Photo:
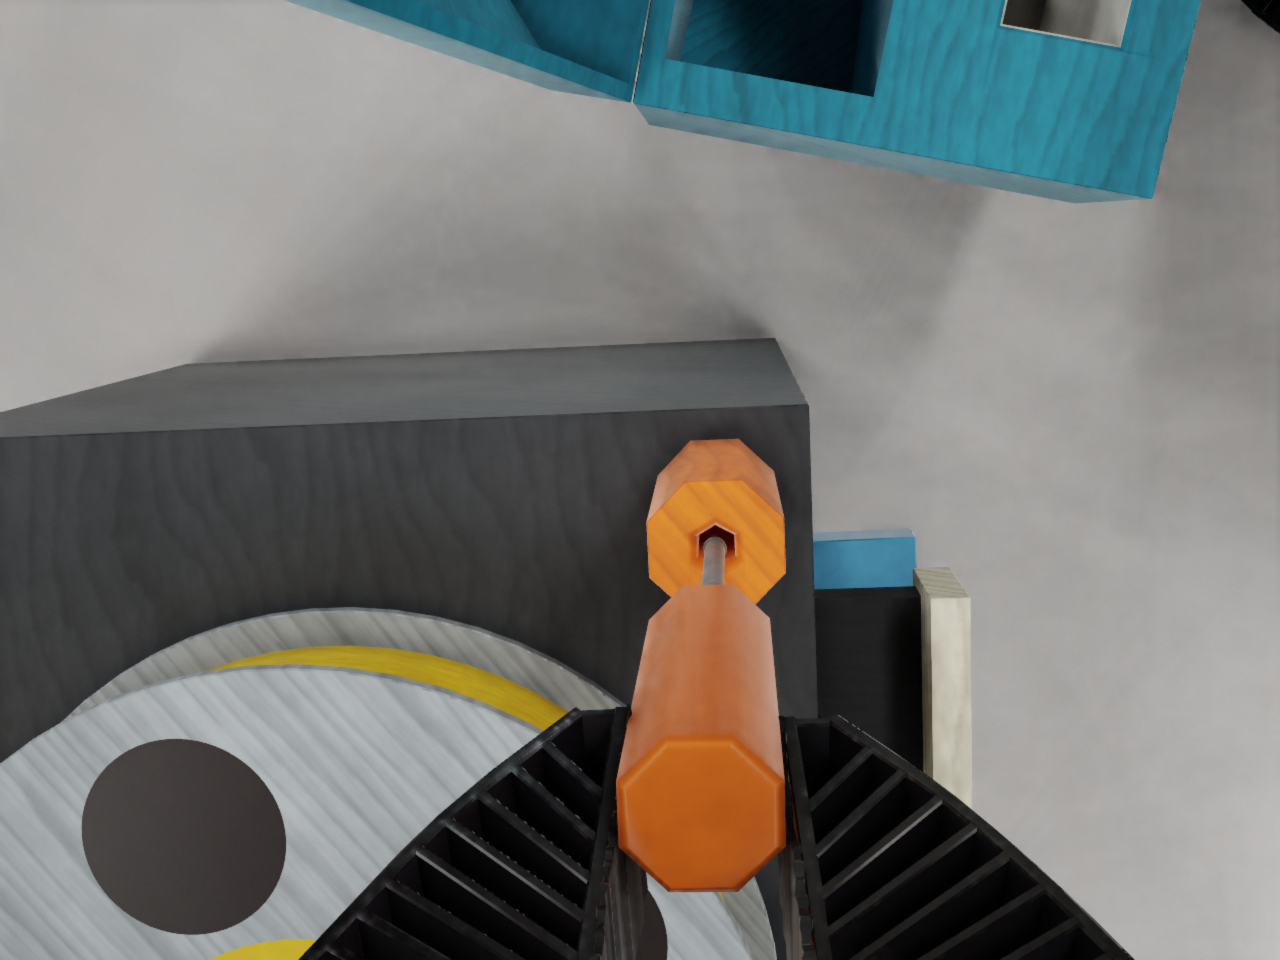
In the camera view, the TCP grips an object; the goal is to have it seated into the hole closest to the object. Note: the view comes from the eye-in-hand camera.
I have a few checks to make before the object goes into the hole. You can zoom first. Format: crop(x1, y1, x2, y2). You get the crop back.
crop(640, 420, 820, 600)
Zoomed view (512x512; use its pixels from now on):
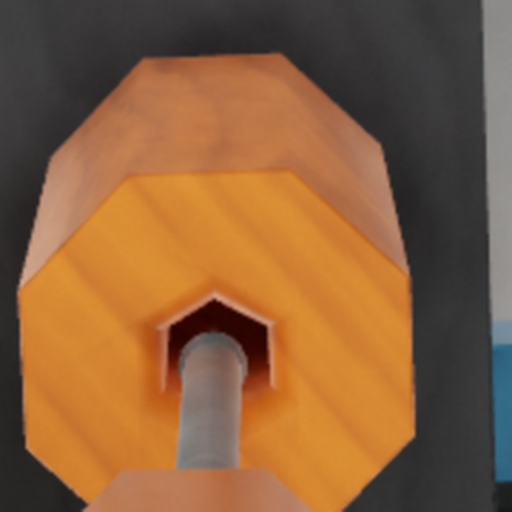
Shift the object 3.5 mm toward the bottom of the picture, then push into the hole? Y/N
Yes. It's already straight, so go ahead.
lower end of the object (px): [213, 358]
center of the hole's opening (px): [216, 363]
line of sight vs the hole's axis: 13°
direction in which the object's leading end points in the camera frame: [0.06, -0.19, 0.98]
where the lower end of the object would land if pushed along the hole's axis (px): [213, 301]
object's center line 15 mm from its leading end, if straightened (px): [212, 426]
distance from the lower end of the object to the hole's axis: 3.6 mm
